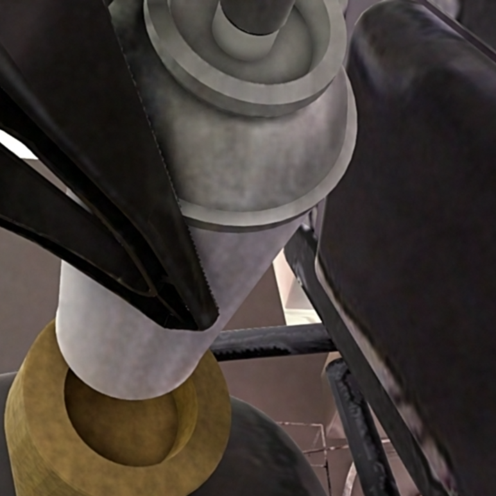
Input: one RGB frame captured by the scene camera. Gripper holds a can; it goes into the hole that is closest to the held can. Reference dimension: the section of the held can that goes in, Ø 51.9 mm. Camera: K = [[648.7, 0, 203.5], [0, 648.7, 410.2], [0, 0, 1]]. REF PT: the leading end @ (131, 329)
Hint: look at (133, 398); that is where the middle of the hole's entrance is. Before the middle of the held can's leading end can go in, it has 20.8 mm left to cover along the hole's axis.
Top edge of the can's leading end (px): (135, 262)
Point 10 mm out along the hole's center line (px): (142, 389)
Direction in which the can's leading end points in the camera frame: [-0.24, 0.24, 0.94]
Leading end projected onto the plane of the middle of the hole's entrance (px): (113, 351)

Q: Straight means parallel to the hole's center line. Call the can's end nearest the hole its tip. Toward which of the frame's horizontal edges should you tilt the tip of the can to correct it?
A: Toward the bottom edge

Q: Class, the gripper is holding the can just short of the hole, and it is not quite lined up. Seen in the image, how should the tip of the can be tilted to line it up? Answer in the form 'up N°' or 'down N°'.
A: down 5°

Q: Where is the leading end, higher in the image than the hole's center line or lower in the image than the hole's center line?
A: Higher

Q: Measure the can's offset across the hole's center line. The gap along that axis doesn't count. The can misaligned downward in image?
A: No

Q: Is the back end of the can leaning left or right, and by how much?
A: Left, 11°

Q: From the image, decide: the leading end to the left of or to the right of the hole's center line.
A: Left
